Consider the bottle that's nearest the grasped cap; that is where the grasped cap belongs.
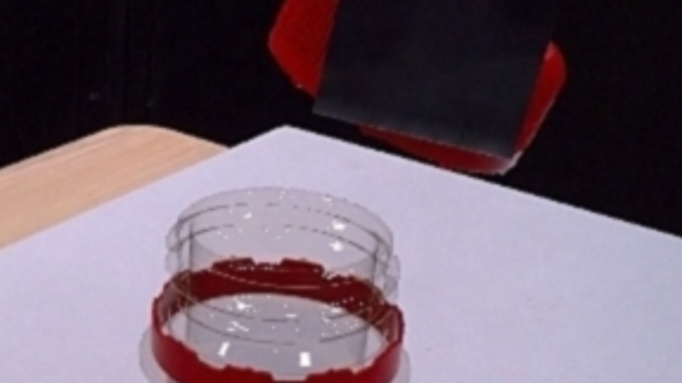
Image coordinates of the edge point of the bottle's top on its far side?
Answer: [292, 187]
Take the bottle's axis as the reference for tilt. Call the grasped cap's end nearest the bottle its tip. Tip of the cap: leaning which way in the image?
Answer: Left
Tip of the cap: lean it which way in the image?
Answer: Right
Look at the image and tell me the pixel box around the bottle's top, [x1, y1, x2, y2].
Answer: [177, 186, 393, 277]
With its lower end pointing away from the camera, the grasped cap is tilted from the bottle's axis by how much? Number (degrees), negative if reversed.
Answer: 1
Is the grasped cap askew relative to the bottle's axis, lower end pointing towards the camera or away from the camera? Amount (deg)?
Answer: away, 1°
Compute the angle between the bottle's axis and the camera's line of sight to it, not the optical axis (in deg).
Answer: 66°
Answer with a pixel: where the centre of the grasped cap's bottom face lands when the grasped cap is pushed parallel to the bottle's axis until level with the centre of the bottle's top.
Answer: [375, 237]
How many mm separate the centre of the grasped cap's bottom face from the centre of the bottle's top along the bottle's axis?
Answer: 17 mm
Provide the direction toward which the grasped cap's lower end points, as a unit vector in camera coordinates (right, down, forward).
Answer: [-0.40, 0.80, 0.44]
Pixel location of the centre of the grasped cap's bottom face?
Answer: [390, 99]
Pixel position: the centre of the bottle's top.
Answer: [284, 228]
